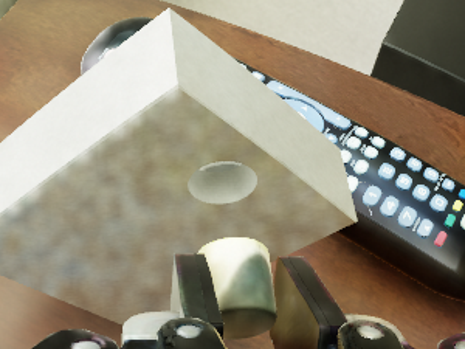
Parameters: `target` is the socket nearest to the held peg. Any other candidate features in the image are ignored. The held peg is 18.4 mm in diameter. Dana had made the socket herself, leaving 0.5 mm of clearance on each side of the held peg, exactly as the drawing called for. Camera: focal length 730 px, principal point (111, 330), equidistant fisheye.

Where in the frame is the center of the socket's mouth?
(222, 183)
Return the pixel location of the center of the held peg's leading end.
(231, 254)
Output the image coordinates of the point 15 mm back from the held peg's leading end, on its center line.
(237, 308)
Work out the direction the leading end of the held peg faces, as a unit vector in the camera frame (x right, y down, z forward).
[-0.02, -0.91, 0.42]
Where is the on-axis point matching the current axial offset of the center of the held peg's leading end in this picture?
(232, 267)
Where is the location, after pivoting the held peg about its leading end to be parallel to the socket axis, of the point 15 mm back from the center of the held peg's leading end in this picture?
(237, 307)
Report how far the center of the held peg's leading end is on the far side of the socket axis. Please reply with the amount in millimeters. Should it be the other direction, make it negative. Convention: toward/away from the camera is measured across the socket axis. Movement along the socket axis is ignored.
-6.7
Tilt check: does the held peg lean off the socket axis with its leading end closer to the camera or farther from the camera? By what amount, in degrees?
closer, 1 deg
